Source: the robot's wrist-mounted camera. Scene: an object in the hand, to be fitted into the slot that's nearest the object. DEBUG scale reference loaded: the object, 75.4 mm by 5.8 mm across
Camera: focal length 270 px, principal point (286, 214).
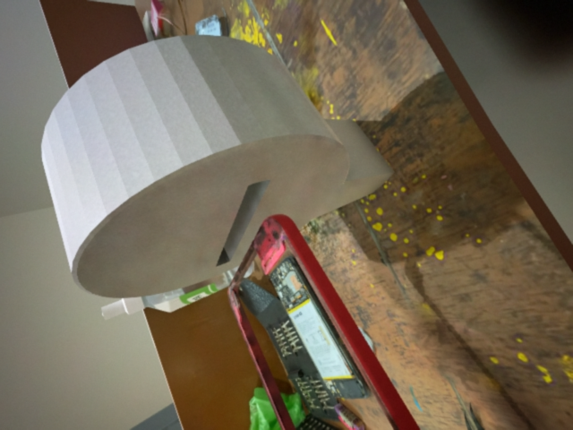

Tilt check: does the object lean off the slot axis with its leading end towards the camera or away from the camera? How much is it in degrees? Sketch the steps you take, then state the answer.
Leading end at (247, 256)
50 mm back along its center line: (301, 368)
If it were straight, that would be at (302, 366)
The difference has a component of 2.8 px towards the camera
At about 0.46 px/mm, that's 2.8 / 0.46 = 6.1 mm
Its back end leans asin(6.1 / 50) = 7° that way, so its leading end points away from the camera
Final answer: Away, 7 degrees
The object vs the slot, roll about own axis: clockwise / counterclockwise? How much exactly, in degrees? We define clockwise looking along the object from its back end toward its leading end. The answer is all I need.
Clockwise, 5 degrees
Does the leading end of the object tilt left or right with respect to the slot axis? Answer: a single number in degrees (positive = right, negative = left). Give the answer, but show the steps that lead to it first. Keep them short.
Leading end at (247, 256)
50 mm back along its center line: (301, 368)
If it were straight, that would be at (302, 366)
The difference has a component of 1.3 px left
At about 2.65 px/mm, that's 1.3 / 2.65 = 0.5 mm
Its back end leans asin(0.5 / 50) = 1° that way, so its leading end points right
Final answer: 1
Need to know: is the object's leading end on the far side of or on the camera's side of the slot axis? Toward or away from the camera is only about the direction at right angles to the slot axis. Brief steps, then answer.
Leading end at (247, 256), slot at (236, 233)
Gap along the axis ≈ 11.3 mm
Pushed straight in, it lands at (237, 235)
Its miss has a component of 2.3 px away from the camera
Scale that way ≈ 0.72 px/mm
Offset = 2.3 / 0.72 = 3.2 mm
Final answer: Far side
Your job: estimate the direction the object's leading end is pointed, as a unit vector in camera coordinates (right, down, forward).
[-0.47, -0.77, 0.43]
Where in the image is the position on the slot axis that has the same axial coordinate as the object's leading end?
(247, 254)
